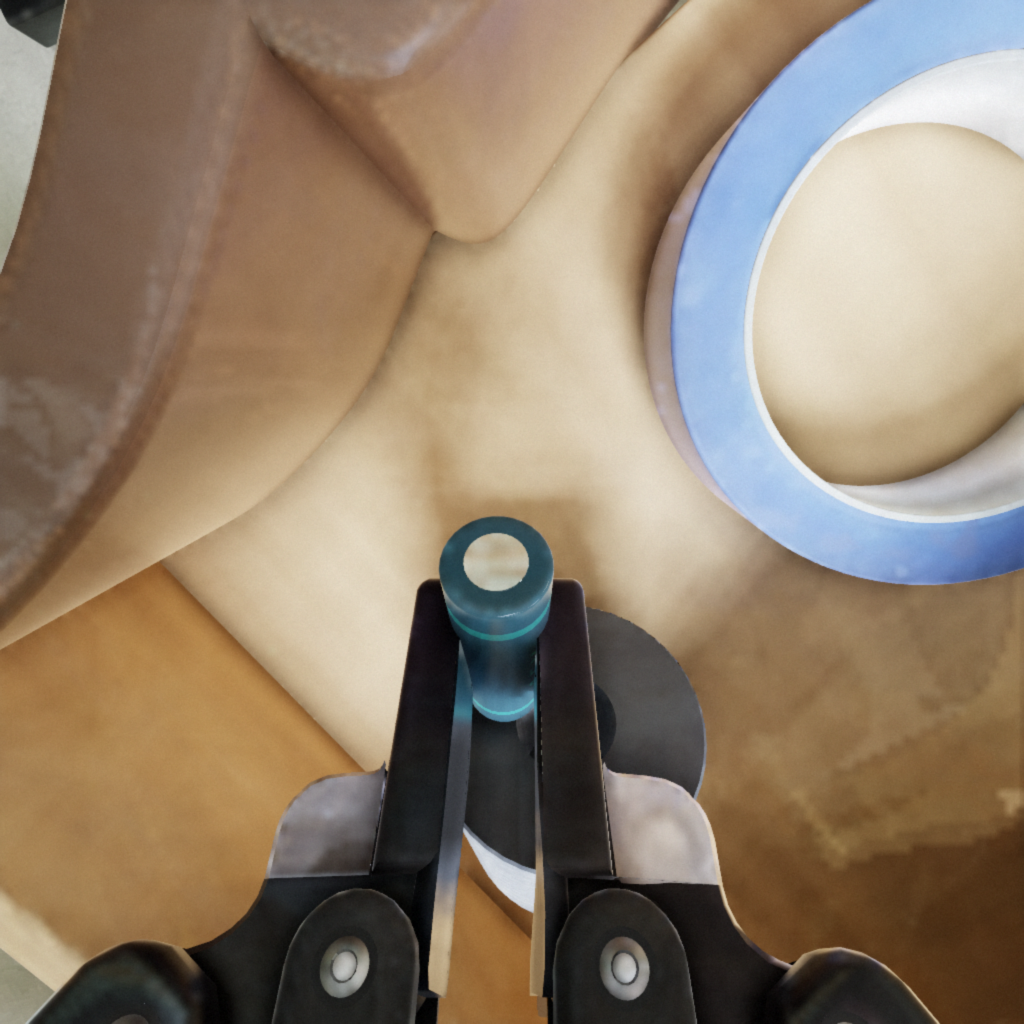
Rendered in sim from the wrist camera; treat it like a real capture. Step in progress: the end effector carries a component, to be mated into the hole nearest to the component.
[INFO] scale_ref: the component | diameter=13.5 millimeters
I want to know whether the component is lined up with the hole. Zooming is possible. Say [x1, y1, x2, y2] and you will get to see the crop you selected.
[280, 520, 630, 870]
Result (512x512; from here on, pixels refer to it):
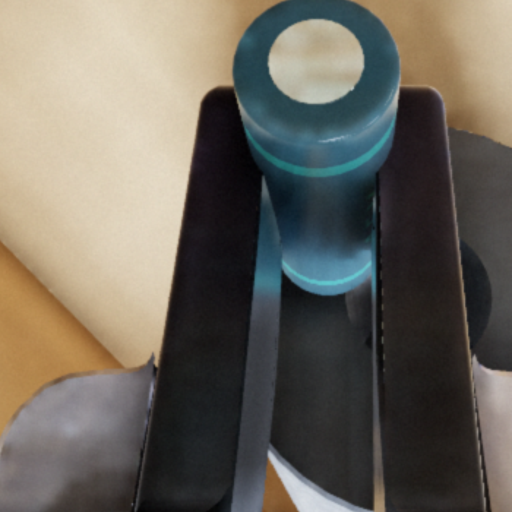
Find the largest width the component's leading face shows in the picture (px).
104
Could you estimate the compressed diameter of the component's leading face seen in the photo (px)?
102
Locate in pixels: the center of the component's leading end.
(328, 244)
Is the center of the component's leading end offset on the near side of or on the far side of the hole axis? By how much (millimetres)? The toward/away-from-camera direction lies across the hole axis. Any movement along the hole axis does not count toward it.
7 mm to the far side
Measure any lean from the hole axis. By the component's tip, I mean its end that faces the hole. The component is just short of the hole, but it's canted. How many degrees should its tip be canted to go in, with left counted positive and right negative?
-3°
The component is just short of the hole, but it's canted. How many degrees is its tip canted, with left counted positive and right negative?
+3°
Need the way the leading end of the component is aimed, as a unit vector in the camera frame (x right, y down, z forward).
[0.01, 0.54, 0.84]
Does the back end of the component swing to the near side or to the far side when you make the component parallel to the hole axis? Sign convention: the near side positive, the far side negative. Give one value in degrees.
-8
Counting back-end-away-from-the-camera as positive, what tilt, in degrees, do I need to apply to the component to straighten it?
8 degrees
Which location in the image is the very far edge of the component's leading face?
(325, 194)
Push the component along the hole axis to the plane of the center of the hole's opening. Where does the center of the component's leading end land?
(329, 249)
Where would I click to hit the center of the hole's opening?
(418, 292)
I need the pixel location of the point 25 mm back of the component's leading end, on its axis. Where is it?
(323, 174)
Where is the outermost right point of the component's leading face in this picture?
(380, 239)
